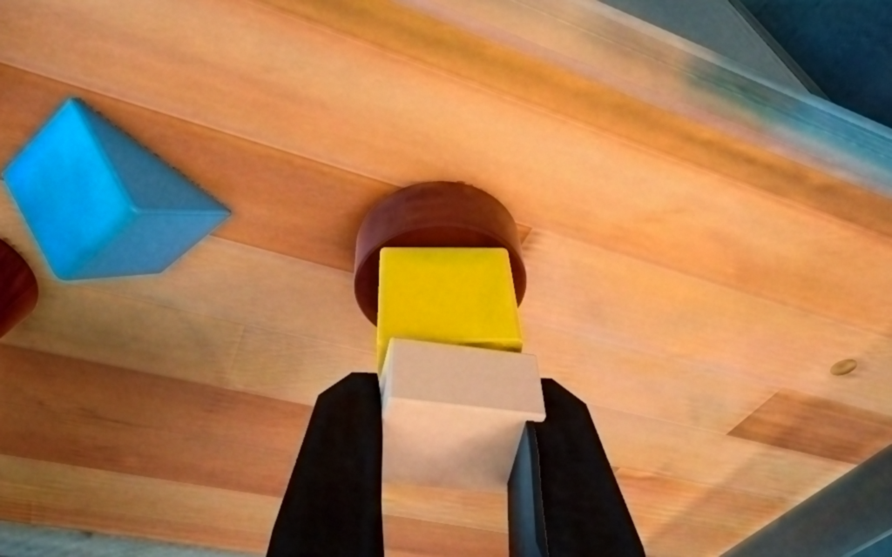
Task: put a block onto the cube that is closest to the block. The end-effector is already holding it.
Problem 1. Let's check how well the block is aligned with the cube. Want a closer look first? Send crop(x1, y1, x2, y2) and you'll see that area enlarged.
crop(310, 260, 580, 530)
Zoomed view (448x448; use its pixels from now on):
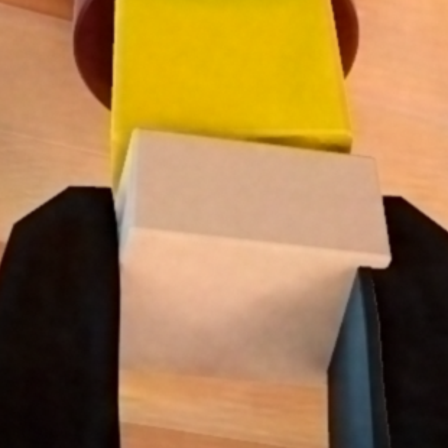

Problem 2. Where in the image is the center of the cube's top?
[227, 211]

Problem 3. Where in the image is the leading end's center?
[230, 214]

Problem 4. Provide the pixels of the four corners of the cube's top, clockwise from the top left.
[109, 136], [357, 135], [329, 277], [113, 279]

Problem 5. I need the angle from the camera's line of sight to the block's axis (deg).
54 degrees

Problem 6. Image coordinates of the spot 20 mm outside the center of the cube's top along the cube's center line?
[236, 357]

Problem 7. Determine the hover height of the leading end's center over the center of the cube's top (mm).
1.8 mm

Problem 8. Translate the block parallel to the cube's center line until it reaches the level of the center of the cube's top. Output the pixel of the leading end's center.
[229, 202]

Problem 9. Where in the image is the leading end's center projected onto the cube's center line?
[228, 223]

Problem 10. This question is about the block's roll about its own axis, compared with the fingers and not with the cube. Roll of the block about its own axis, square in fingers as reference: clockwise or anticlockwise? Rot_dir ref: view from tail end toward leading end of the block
clockwise

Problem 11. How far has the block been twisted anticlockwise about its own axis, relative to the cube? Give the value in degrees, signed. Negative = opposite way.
-10

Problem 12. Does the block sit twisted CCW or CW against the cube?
It sits twisted 10° CW.

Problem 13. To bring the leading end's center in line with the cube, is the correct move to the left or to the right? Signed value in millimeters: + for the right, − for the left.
-0.3

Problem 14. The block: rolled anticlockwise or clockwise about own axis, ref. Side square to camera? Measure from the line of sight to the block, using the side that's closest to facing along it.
clockwise

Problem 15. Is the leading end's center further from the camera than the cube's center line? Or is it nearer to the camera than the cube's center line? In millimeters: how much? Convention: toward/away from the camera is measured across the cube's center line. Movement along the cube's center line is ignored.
nearer, 1.9 mm

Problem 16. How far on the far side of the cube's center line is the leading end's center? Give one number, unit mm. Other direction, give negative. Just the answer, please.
-1.9

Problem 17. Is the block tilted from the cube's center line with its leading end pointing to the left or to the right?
right

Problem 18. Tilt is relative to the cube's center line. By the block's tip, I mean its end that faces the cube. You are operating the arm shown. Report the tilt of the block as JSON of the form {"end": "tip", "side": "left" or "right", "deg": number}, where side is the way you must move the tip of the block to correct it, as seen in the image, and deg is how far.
{"end": "tip", "side": "left", "deg": 2}

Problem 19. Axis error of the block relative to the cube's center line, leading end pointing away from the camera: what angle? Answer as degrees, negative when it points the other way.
-1

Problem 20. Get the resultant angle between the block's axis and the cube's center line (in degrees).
2 degrees
